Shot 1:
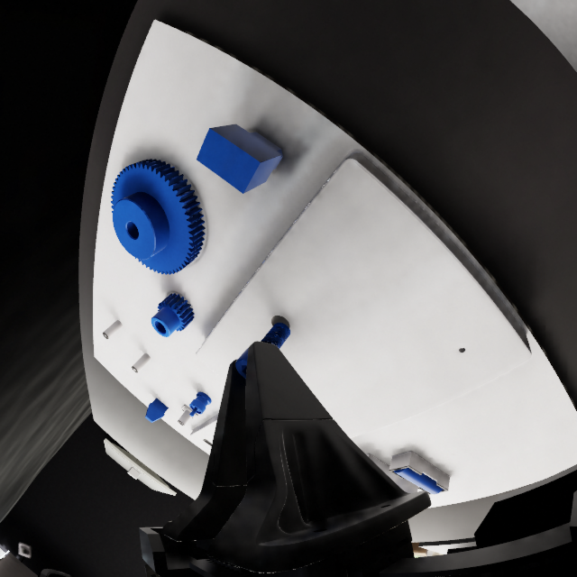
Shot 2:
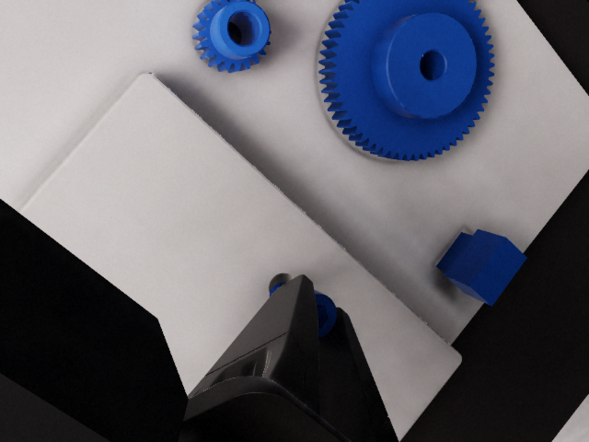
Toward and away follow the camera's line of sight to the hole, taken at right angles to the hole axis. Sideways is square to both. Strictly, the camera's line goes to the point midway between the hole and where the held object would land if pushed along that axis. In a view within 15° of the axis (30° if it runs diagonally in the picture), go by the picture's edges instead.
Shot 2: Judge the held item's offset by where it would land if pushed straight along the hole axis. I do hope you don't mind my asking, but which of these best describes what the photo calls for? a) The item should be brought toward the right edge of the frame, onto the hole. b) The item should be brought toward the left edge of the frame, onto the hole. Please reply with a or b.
a

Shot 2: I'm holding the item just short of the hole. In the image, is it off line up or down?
down

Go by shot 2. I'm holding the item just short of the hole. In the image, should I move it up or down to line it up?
up

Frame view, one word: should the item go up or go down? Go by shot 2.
up
